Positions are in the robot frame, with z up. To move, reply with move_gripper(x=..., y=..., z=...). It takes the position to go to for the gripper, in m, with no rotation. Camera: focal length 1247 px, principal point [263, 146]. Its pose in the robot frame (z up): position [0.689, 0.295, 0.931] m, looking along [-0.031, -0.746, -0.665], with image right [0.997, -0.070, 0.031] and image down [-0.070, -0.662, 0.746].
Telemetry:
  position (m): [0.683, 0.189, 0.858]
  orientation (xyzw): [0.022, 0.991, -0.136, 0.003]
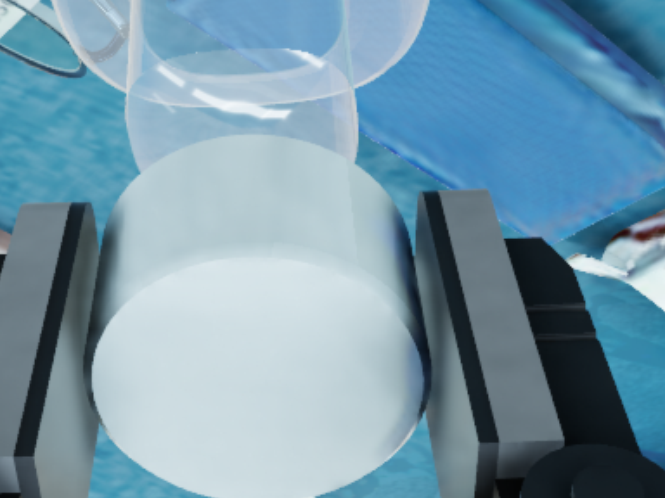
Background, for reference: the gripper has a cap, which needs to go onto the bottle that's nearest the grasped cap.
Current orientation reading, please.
[0.022, 0.991, -0.136, 0.003]
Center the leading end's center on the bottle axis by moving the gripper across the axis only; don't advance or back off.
move_gripper(x=0.682, y=0.197, z=0.858)
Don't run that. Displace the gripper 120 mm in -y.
move_gripper(x=0.683, y=0.069, z=0.858)
